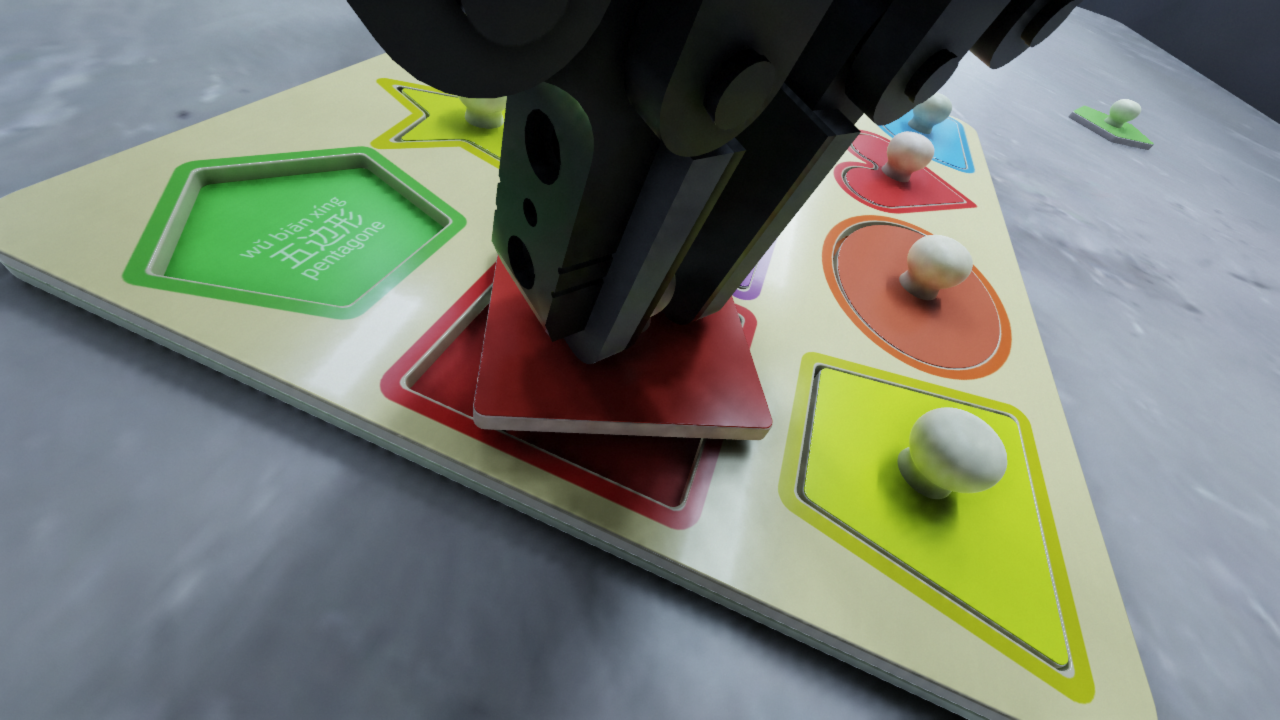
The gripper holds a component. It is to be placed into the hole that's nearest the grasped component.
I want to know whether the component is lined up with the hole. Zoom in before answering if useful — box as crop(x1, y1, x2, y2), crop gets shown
crop(230, 30, 870, 670)
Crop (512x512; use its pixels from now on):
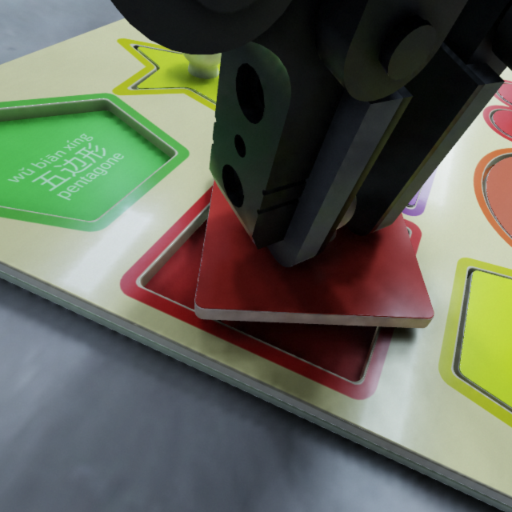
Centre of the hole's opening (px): [294, 252]
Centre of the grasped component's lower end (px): [311, 239]
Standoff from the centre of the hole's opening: 2 mm
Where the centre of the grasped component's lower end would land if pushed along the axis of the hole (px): [309, 246]

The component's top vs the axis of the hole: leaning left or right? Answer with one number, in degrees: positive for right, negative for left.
-1

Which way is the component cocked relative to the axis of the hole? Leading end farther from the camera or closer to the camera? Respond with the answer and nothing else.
Closer

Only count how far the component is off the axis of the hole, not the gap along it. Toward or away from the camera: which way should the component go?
Toward the camera

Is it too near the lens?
No

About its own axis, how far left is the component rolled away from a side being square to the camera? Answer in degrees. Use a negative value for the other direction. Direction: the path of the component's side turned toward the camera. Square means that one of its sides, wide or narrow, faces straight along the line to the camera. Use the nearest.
-14

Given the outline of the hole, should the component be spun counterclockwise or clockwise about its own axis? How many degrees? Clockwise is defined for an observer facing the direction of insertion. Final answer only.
Clockwise, 25°
